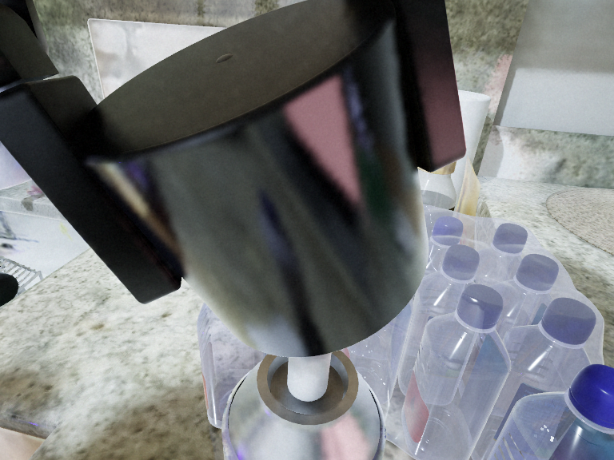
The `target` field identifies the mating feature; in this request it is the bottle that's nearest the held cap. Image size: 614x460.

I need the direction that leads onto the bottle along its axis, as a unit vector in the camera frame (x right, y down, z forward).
[-0.05, 0.88, 0.47]
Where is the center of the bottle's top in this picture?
x=310, y=341
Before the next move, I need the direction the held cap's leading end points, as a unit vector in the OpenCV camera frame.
[0.32, 0.70, 0.64]
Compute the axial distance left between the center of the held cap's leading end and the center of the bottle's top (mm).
28.3
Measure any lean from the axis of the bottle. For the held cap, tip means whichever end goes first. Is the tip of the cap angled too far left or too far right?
Too far right
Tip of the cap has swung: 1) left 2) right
2
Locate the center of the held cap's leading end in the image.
x=315, y=254
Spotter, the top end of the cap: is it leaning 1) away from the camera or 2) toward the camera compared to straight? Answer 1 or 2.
2
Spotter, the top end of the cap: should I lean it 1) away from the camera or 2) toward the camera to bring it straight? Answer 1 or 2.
1
